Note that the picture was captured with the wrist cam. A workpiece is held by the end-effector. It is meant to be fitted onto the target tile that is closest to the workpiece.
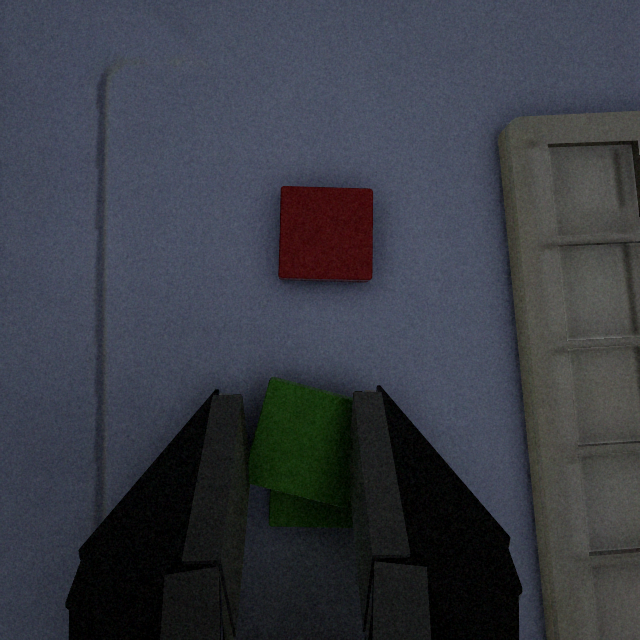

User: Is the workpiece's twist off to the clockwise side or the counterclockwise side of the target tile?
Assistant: clockwise
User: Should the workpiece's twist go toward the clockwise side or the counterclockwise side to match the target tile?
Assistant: counterclockwise
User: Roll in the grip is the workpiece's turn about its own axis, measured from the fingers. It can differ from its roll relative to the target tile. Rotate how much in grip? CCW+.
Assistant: +16.3°
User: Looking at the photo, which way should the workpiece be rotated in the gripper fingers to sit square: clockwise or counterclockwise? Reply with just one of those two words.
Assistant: counterclockwise
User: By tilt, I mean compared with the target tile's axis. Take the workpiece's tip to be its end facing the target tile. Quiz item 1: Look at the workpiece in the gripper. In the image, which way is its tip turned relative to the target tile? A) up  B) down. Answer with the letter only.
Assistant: A
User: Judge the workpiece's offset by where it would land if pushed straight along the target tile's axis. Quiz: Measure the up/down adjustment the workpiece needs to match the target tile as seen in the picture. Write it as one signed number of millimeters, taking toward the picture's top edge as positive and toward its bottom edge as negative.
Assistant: -13 mm
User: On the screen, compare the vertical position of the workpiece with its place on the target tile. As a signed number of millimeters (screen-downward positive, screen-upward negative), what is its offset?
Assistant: -13 mm
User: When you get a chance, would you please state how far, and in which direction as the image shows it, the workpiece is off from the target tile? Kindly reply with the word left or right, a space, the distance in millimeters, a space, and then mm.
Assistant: left 3 mm
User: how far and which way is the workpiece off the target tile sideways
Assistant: 3 mm left
